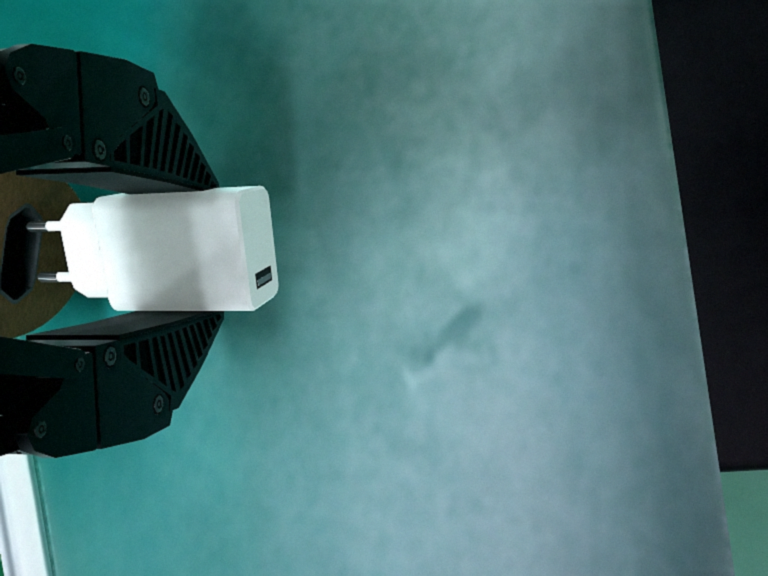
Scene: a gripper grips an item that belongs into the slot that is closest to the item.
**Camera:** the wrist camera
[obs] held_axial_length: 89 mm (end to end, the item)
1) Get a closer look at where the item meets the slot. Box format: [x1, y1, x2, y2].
[0, 130, 350, 480]
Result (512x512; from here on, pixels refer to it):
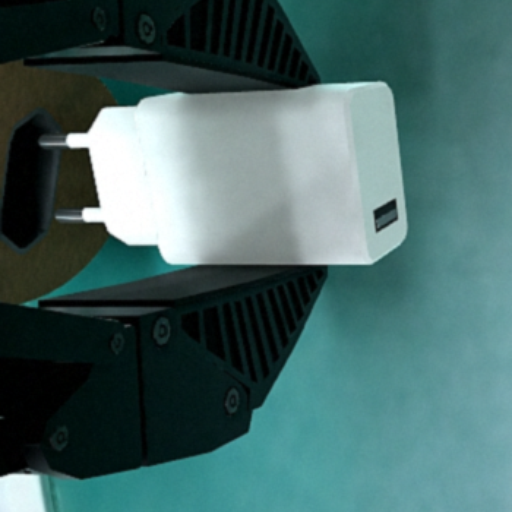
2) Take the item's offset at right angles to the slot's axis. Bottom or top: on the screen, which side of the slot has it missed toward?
top
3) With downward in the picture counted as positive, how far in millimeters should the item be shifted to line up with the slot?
+1.9 mm
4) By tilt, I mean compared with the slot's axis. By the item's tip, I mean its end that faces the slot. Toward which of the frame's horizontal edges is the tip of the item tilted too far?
Toward the bottom edge
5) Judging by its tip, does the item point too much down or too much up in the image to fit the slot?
down
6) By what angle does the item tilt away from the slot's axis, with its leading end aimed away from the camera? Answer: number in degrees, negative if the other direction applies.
-0.8
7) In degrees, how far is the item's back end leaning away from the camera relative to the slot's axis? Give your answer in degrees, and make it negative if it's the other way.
0.8
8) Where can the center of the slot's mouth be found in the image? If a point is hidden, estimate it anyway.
(31, 181)
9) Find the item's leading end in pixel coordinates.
(48, 178)
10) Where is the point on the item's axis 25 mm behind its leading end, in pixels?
(135, 176)
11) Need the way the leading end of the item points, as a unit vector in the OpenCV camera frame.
[-0.98, 0.01, 0.22]
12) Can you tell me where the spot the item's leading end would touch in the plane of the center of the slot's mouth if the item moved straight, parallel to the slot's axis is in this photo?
(32, 174)
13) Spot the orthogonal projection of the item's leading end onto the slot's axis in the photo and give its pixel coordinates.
(47, 186)
